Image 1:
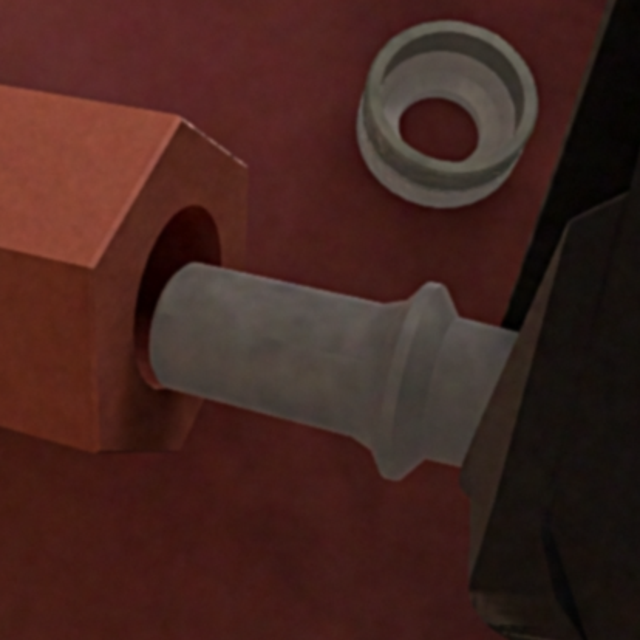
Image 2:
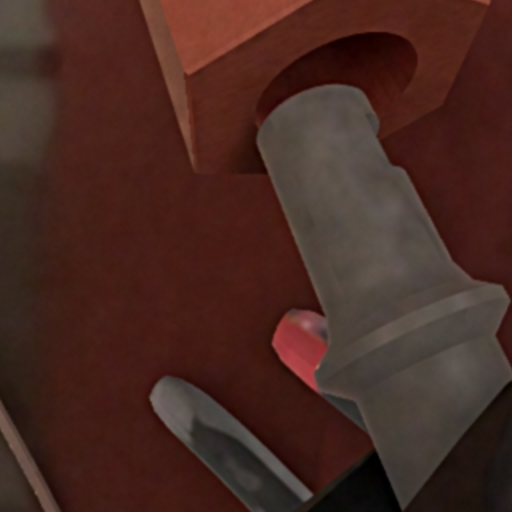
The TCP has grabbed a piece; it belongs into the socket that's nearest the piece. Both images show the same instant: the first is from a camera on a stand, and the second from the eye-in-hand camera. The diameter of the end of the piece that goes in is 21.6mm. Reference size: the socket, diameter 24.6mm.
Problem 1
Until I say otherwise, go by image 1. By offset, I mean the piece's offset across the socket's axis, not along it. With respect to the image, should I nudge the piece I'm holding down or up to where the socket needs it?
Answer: up
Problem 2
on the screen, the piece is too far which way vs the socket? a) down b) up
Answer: a
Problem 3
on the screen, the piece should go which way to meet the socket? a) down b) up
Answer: b
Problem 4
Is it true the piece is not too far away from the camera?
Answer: Yes
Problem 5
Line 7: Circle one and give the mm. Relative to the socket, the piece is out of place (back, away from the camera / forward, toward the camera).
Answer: Forward, toward the camera, 3.7 mm
